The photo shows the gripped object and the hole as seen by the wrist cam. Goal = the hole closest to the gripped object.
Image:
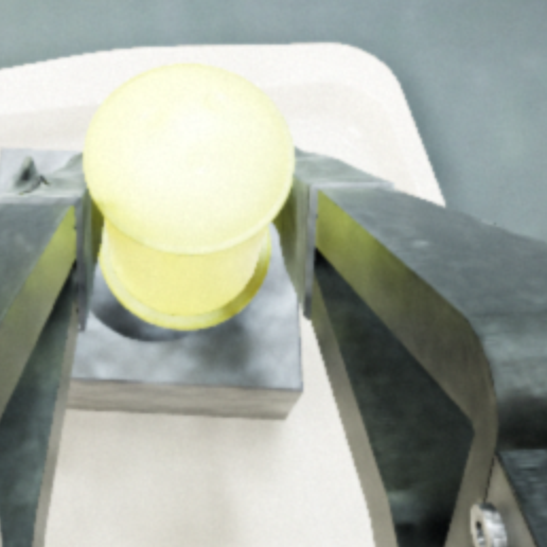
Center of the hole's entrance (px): (155,259)
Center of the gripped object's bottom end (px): (184,243)
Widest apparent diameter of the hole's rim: 164 px
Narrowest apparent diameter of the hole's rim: 157 px
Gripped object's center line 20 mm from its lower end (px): (186,204)
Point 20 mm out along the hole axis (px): (156,221)
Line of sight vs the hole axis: 21°
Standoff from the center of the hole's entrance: 14 mm
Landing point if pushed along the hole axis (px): (181,269)
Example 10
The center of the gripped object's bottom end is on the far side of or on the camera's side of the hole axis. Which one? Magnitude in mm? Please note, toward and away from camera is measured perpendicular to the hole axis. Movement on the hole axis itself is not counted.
2 mm to the camera's side
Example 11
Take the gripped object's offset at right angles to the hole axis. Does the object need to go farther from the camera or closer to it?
Farther from the camera, by 2 mm.
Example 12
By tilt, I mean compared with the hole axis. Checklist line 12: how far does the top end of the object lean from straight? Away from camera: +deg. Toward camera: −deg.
-2°
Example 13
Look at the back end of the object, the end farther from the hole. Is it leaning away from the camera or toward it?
Toward it
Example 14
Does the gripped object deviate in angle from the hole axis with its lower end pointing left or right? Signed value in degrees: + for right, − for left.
1
